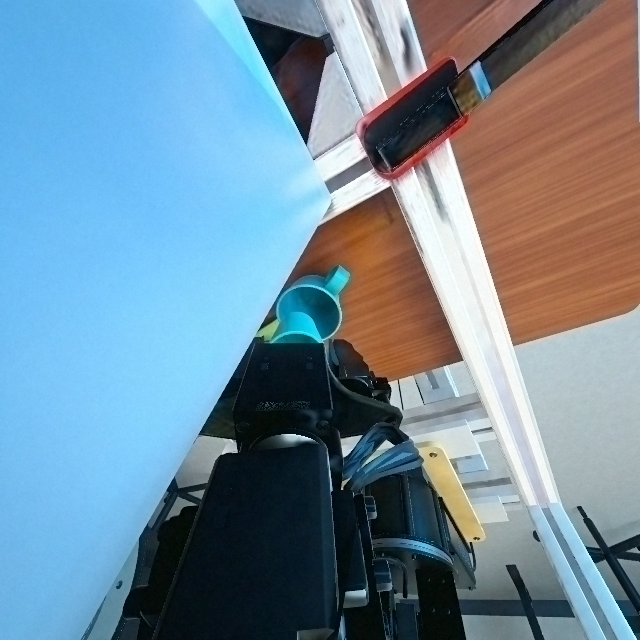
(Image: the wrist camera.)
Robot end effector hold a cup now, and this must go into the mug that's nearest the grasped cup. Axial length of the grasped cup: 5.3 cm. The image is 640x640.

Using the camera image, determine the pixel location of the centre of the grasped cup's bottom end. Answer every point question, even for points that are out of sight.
(297, 328)
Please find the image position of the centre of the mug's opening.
(308, 315)
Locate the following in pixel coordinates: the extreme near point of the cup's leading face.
(302, 311)
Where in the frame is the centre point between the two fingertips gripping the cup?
(296, 351)
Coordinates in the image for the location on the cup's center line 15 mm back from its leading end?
(296, 336)
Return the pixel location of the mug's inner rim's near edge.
(317, 289)
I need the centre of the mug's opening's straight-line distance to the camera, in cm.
24.0 cm
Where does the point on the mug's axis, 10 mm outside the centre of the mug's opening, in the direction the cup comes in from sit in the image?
(306, 321)
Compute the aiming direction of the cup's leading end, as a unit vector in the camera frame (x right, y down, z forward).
[-0.07, -0.37, 0.93]
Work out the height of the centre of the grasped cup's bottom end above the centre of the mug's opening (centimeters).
2.0
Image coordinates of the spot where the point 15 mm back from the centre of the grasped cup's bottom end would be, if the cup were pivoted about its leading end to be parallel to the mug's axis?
(293, 339)
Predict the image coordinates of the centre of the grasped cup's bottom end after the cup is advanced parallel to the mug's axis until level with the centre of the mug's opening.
(301, 315)
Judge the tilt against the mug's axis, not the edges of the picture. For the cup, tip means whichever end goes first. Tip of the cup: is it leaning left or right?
Left.
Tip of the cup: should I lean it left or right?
Right.
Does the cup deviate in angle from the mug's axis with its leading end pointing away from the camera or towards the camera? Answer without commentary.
Away
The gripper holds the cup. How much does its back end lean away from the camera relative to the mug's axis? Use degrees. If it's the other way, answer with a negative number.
-13.2
